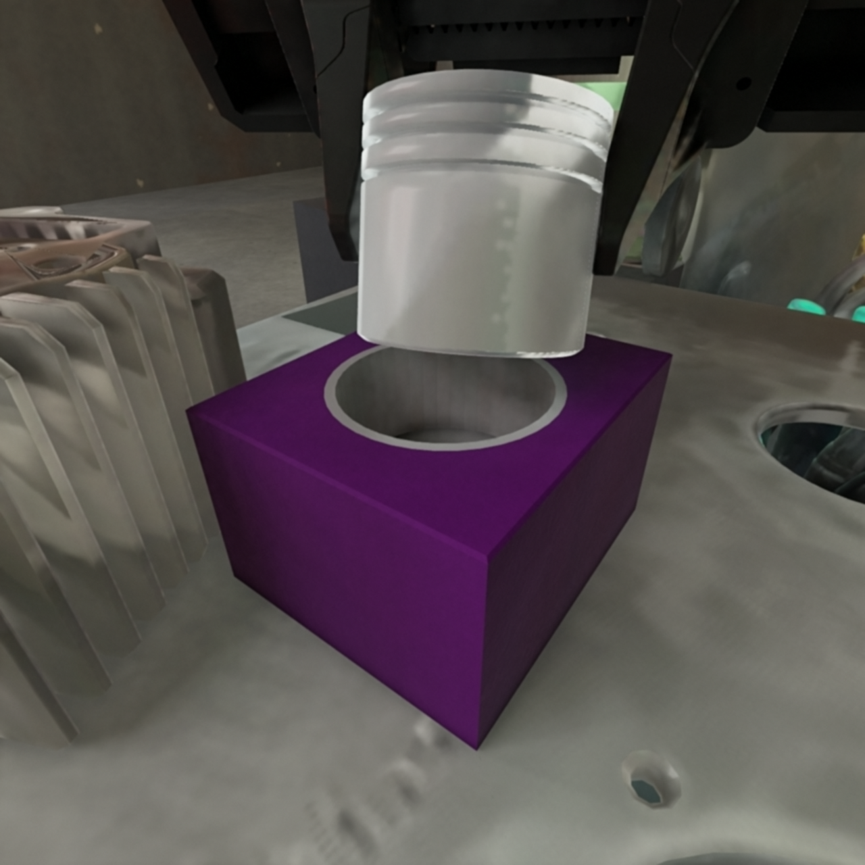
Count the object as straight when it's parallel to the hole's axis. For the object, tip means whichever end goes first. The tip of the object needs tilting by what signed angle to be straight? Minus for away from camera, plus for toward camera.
-18°

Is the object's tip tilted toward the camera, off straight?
Yes.

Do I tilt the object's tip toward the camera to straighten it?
No.

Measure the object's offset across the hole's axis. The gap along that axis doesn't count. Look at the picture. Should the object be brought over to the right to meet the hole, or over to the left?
left

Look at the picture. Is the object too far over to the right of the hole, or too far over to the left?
right

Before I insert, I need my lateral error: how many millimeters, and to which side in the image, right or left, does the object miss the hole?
4.8 mm, right

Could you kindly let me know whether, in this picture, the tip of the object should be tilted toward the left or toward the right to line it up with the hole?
The tip should be tilted toward the right.

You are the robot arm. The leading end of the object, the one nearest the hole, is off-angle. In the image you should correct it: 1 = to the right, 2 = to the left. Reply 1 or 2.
1
